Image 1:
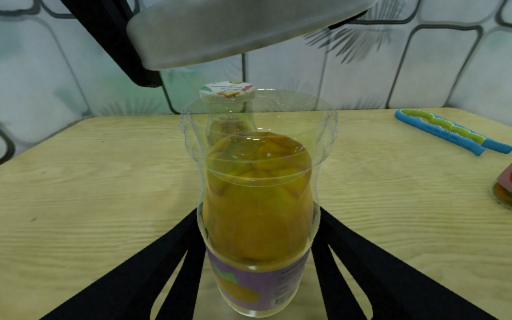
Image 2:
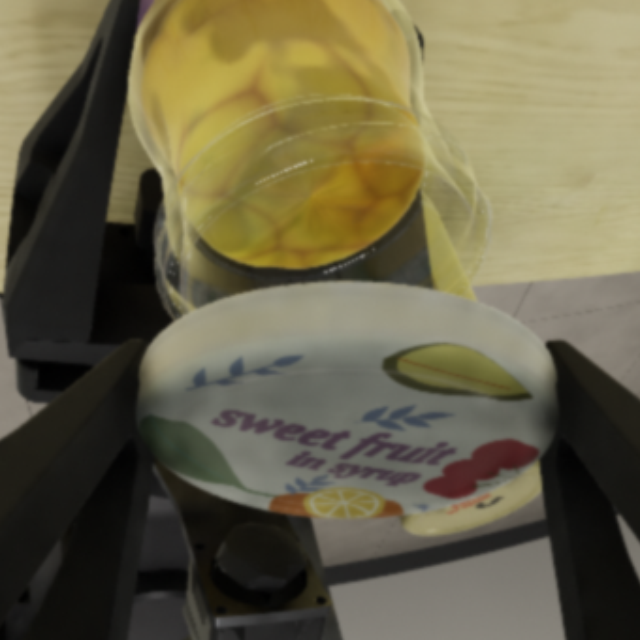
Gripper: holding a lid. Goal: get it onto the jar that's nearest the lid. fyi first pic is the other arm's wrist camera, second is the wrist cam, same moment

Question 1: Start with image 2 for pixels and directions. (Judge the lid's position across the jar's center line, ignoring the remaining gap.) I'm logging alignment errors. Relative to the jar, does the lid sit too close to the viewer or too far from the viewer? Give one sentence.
It sits too far from the viewer.
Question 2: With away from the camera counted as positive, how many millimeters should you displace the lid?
-1 mm
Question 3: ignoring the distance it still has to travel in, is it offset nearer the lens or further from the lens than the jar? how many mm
further from the lens, 1 mm
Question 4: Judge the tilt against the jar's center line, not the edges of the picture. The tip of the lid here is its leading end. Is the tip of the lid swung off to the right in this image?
Yes.
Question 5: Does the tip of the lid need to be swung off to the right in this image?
No.
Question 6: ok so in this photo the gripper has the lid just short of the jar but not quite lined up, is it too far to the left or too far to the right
too far to the left
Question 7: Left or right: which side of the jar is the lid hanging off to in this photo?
left
